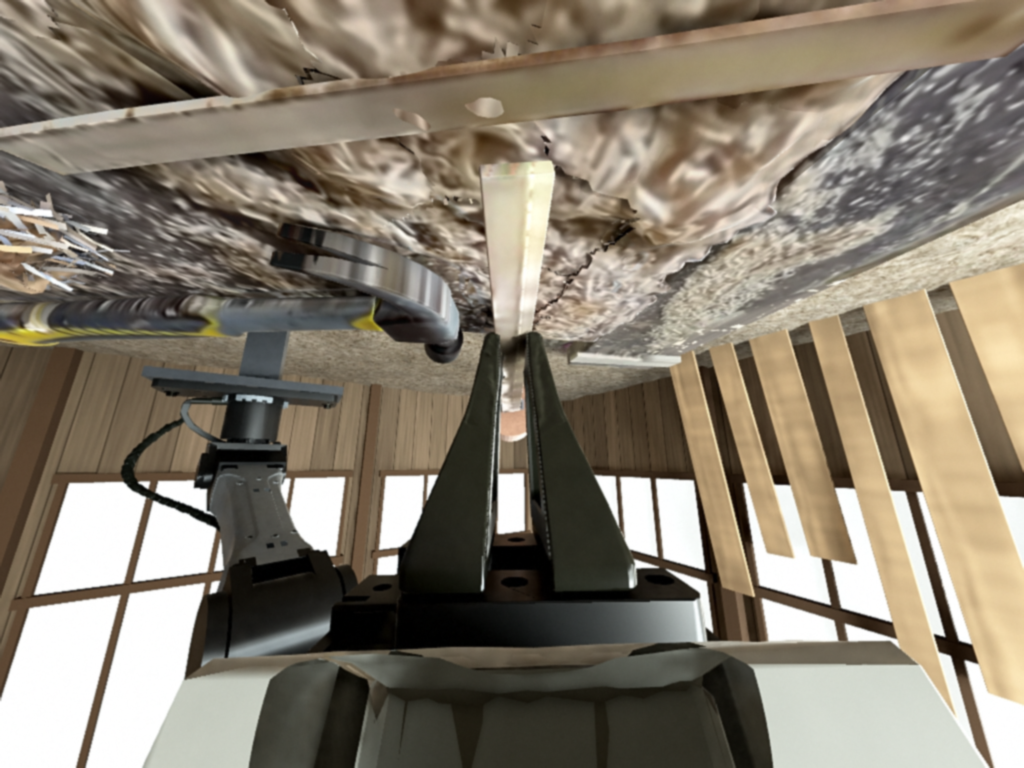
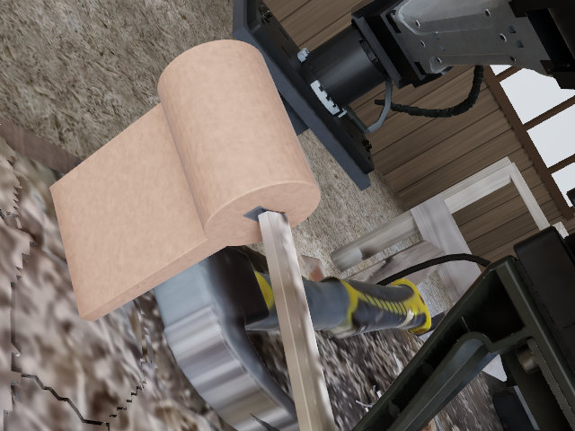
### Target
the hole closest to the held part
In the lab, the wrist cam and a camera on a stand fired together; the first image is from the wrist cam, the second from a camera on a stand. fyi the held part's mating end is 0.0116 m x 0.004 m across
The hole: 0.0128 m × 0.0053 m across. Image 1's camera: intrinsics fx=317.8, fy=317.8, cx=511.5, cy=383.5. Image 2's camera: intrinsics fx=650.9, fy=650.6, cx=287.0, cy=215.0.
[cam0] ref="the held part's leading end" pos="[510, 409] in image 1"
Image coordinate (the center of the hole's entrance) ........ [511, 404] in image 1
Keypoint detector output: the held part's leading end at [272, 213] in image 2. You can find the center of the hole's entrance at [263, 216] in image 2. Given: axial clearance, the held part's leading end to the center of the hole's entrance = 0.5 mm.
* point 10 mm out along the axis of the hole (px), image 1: [511, 401]
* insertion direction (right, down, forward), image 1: [-0.02, 0.24, 0.97]
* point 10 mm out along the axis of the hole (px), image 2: [274, 244]
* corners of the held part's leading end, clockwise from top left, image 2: [256, 213], [267, 208], [287, 213], [277, 218]
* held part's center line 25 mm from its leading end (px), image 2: [289, 292]
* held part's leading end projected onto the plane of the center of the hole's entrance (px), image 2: [271, 212]
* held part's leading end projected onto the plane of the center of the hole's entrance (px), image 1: [510, 409]

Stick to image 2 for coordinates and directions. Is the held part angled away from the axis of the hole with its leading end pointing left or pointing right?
right

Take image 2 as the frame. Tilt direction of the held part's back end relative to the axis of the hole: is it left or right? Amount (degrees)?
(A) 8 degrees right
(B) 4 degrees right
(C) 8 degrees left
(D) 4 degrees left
C

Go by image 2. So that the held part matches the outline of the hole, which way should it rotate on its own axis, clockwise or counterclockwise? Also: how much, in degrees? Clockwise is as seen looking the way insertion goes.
7 degrees clockwise

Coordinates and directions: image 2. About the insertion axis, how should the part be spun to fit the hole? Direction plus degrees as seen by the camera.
CW 7°

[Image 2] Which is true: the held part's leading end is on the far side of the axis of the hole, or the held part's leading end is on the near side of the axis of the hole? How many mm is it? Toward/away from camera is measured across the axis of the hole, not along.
1 mm to the near side

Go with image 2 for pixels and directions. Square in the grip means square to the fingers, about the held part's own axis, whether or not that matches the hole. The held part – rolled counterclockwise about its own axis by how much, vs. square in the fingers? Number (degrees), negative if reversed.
7

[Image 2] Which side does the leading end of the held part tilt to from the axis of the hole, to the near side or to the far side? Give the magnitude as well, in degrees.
5 degrees to the near side

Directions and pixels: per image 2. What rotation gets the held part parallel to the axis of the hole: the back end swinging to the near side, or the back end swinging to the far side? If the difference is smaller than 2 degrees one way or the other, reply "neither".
near side

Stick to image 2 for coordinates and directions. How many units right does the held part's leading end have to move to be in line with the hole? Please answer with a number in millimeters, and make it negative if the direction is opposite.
-3

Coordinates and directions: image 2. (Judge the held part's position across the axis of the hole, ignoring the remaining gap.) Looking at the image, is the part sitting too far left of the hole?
No
